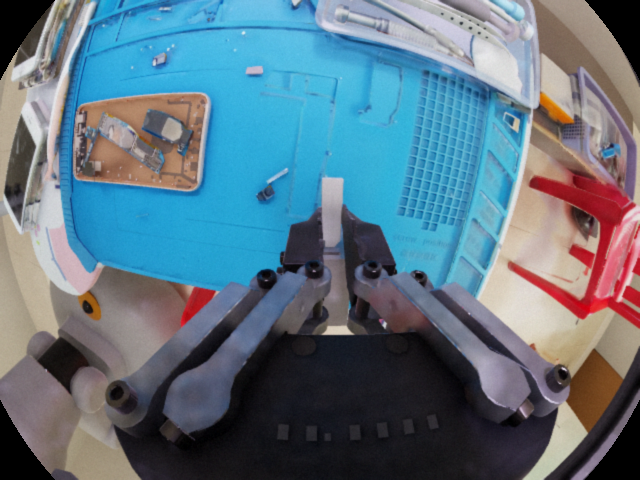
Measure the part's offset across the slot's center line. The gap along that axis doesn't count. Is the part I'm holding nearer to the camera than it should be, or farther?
It's farther than it should be.
